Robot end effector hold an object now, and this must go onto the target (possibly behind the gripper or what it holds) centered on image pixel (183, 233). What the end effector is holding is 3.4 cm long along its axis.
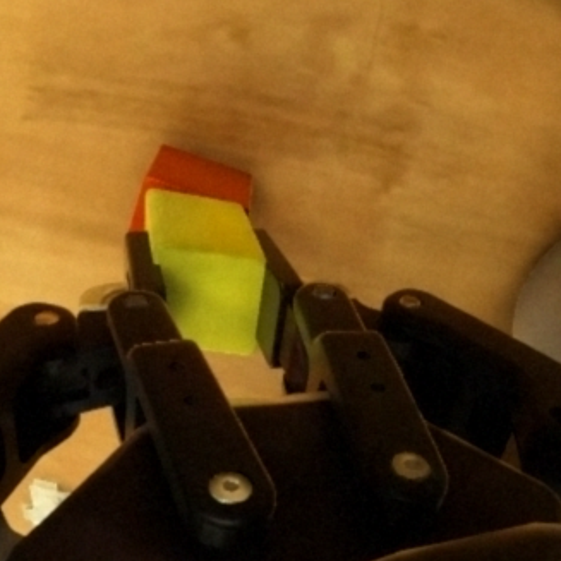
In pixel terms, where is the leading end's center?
(192, 239)

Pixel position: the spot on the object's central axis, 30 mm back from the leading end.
(207, 295)

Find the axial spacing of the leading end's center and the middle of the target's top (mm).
6.3 mm

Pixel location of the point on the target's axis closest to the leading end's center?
(181, 242)

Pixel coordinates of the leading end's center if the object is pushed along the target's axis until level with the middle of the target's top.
(194, 230)

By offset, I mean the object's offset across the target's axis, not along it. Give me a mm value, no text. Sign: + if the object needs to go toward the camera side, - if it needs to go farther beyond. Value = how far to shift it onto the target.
-1.8

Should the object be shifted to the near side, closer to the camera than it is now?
No

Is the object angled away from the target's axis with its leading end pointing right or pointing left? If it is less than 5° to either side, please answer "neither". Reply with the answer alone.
Left

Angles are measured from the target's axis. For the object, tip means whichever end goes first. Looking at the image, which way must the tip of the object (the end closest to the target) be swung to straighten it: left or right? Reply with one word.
right
